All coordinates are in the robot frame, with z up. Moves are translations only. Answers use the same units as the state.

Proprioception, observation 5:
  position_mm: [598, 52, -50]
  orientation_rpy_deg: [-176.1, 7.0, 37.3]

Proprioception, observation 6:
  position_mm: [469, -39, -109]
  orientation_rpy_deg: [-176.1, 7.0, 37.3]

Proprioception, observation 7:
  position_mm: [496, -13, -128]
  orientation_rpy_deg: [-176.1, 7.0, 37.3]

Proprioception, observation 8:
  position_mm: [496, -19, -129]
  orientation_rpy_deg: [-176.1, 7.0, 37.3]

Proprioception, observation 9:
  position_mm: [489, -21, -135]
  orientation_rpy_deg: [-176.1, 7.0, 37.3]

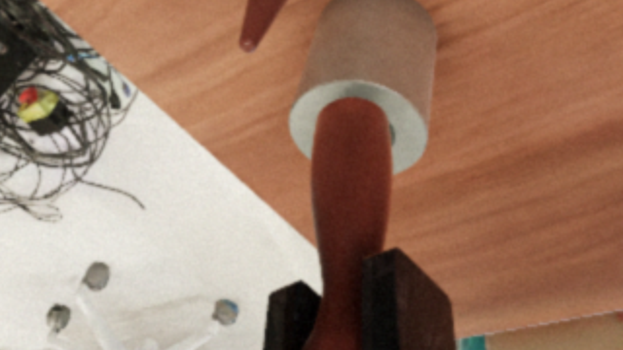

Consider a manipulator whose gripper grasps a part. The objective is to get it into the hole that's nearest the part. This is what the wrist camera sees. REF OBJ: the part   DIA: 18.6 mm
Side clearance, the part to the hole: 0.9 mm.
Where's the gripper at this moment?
[489, -21, -135]

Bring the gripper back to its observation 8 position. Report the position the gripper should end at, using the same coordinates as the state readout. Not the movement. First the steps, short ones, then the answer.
Now at [489, -21, -135]
Move by [7, 2, 6]
x: 489 + 7 = 496
y: -21 + 2 = -19
z: -135 + 6 = -129
Answer: [496, -19, -129]

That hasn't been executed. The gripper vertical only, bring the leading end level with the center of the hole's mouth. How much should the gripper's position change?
[0, 0, -8]
